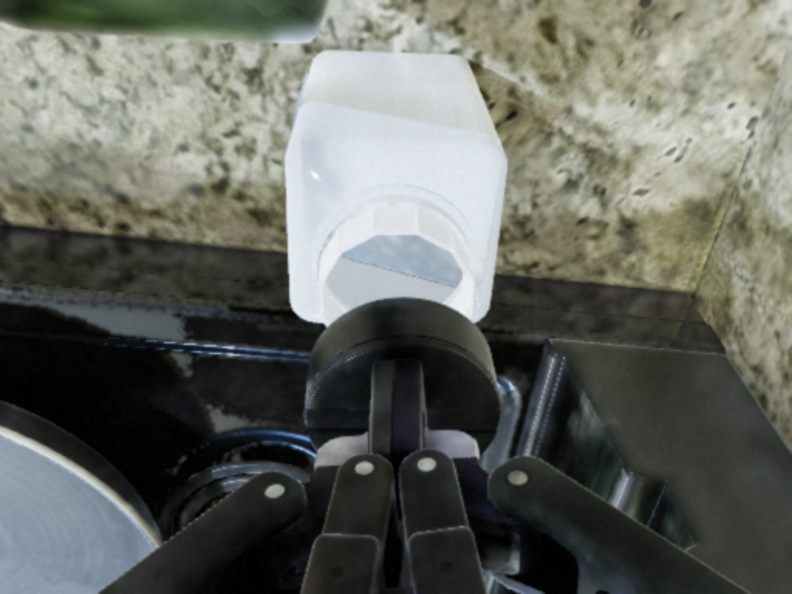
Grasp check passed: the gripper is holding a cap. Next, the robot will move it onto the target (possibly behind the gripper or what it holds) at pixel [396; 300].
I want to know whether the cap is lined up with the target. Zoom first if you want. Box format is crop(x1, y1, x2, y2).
crop(150, 150, 510, 510)
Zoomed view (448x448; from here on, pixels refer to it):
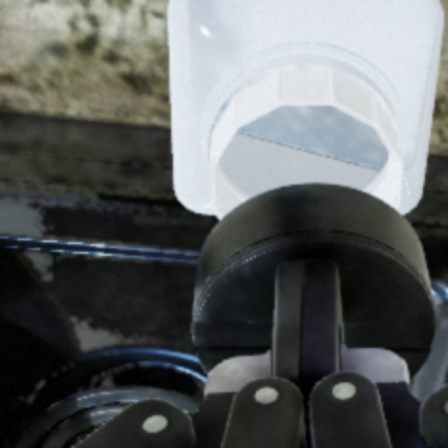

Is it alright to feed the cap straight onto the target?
No. Tilt the cap's back end 4° nearer to the camera, pivoting on its leading end. Shift the cap 14 mm nearer to the camera. Then push it straight on.

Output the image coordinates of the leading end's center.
[311, 274]

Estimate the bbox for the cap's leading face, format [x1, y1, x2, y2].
[197, 180, 424, 355]

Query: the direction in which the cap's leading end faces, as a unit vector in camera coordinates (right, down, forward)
[-0.04, -0.58, 0.82]

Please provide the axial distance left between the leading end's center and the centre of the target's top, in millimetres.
17

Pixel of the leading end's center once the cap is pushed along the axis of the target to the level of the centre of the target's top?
[309, 233]
